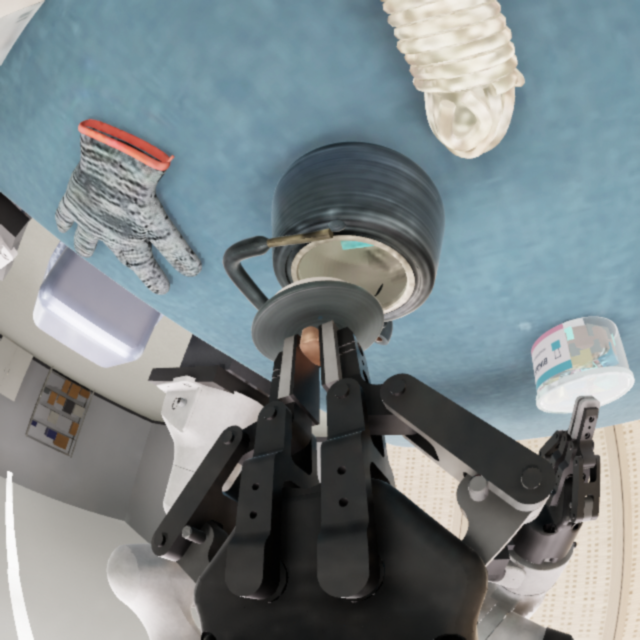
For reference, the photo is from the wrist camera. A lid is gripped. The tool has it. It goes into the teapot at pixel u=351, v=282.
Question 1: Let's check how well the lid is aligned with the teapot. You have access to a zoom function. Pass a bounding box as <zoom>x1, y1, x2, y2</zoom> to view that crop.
<zoom>180, 150, 470, 440</zoom>
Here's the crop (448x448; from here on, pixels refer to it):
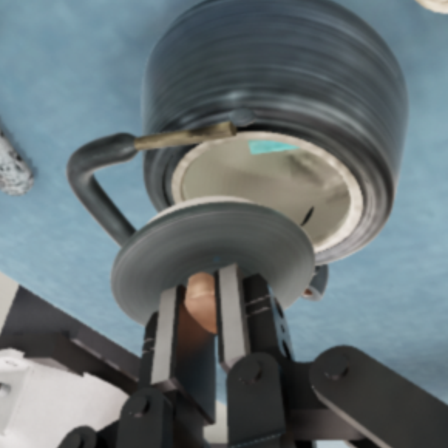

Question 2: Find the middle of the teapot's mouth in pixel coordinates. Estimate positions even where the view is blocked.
(265, 204)

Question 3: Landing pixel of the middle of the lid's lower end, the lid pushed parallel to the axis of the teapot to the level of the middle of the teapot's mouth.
(217, 216)

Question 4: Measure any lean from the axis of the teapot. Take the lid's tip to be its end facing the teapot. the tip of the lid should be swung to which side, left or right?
right

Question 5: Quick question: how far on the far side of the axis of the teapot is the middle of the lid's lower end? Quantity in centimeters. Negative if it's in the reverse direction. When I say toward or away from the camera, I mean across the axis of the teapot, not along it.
1.1

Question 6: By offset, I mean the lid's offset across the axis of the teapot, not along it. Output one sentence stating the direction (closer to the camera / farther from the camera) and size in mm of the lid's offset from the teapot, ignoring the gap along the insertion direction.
The lid is 11 mm farther from the camera.

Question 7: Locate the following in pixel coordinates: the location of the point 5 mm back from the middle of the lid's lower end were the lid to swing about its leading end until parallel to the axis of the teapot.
(206, 265)

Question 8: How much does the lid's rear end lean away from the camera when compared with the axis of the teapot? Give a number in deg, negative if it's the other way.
-8.8

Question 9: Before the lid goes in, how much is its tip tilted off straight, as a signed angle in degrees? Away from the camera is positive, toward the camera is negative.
+8.8°

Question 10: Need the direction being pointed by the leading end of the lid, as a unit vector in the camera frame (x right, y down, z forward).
[-0.14, -0.77, 0.62]

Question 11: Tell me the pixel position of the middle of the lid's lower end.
(209, 251)

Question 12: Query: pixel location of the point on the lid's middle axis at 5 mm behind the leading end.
(211, 264)
